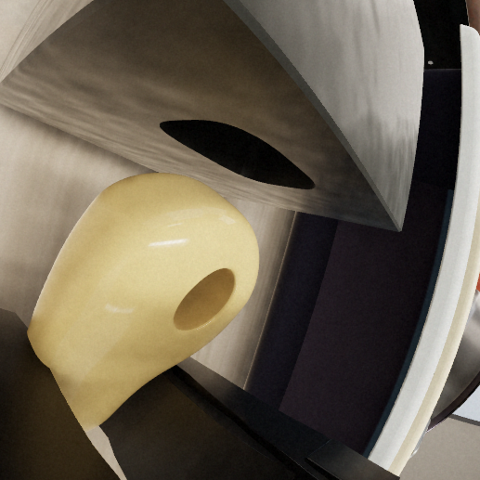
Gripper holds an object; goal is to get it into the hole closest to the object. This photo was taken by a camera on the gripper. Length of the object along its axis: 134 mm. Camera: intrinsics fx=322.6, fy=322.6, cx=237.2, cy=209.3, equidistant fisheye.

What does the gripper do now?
Swing the object's back end 20° to the right and 6° toward the viewer, pivoting on its leading end. Move the object 1.8 mm to the right and 8.0 mm away from the viewer. Then guide it straight in.
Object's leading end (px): [220, 195]
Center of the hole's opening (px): [244, 159]
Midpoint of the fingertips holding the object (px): [61, 378]
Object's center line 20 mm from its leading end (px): [136, 311]
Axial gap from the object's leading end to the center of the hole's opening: 7.4 mm
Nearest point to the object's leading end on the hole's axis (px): [231, 204]
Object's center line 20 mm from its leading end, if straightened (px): [178, 339]
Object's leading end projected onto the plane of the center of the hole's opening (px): [237, 142]
